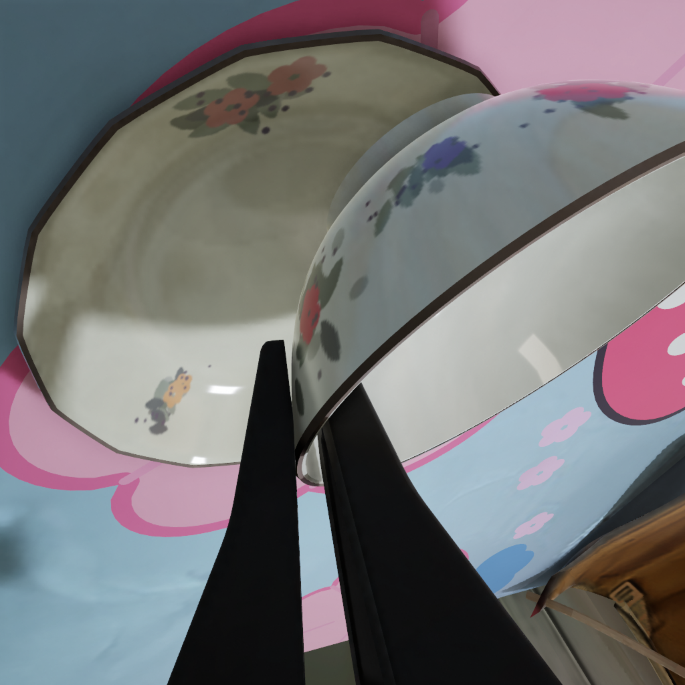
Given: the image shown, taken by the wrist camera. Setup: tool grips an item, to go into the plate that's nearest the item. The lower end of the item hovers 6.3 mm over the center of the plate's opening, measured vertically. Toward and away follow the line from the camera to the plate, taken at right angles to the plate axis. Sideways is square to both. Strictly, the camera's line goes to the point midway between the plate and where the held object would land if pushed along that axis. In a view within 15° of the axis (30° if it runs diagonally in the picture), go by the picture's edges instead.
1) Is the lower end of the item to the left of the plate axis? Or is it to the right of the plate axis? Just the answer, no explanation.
Right
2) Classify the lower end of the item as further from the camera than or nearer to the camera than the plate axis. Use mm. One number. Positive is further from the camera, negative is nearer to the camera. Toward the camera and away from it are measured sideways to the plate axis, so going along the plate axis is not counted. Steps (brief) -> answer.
Leading end at (420, 183), plate at (309, 306)
Gap along the axis ≈ 6.3 mm
Pushed straight in, it lands at (405, 166)
Its miss has a component of 60.5 px nearer to the camera
Scale that way ≈ 3.45 px/mm
Offset = 60.5 / 3.45 = 17.5 mm
Answer: -17.5
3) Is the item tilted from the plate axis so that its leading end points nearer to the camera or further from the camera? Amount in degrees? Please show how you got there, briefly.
Leading end at (420, 183)
30 mm back along its center line: (514, 309)
If it were straight, that would be at (508, 286)
The difference has a component of 29.5 px further from the camera
At about 3.4 px/mm, that's 29.5 / 3.4 = 8.7 mm
Its rear end leans asin(8.7 / 30) = 17° that way, so its leading end points nearer to the camera
Answer: 17° nearer
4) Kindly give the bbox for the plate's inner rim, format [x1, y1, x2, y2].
[28, 50, 530, 463]
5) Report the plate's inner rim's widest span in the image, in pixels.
530
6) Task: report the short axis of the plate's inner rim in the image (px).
374
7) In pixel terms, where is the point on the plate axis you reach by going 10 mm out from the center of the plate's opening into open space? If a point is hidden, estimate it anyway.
(326, 337)
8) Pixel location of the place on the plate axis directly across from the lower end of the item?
(320, 325)
